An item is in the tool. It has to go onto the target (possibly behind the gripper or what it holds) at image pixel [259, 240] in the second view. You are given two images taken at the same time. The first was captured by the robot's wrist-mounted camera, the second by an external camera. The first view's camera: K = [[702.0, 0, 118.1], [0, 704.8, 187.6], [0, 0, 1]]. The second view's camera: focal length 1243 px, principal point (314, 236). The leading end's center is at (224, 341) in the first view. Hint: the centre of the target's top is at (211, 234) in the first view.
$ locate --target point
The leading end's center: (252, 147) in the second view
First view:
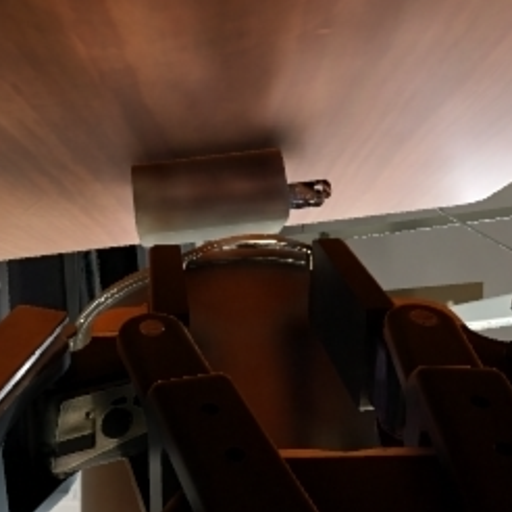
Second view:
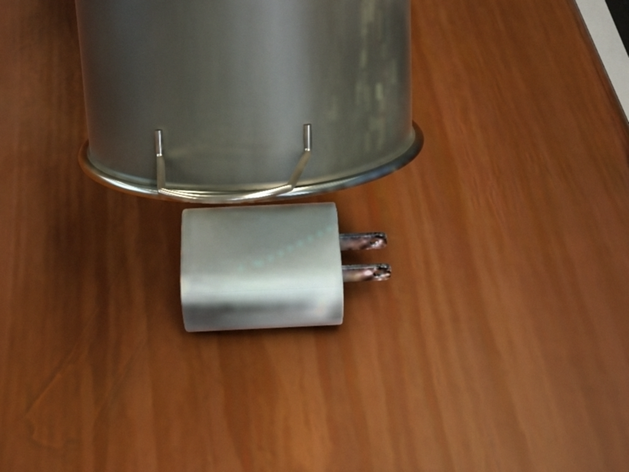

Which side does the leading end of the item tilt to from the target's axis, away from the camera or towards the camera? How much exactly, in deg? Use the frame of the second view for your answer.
towards, 28°

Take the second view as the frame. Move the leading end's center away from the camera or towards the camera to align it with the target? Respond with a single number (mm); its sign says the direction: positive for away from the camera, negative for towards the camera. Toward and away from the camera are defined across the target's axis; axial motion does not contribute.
-5

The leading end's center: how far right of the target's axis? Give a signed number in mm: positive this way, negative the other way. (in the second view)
0
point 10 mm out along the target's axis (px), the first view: (215, 265)
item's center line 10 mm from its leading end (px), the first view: (228, 371)
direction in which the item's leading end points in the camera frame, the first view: [-0.03, -0.75, 0.66]
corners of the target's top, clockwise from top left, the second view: (180, 207), (336, 200), (342, 275), (178, 283)
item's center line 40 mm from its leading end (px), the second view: (244, 4)
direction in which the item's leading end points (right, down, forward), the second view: [0.04, 0.94, 0.35]
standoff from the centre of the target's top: 34 mm
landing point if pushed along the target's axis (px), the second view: (257, 229)
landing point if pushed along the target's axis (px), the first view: (210, 232)

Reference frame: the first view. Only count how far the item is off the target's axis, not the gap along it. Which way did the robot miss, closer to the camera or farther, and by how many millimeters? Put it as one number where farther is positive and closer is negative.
-5 mm

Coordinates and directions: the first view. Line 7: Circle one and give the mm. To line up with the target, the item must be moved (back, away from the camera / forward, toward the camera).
Back, away from the camera, 5 mm

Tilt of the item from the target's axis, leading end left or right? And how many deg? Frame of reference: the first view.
left, 1°
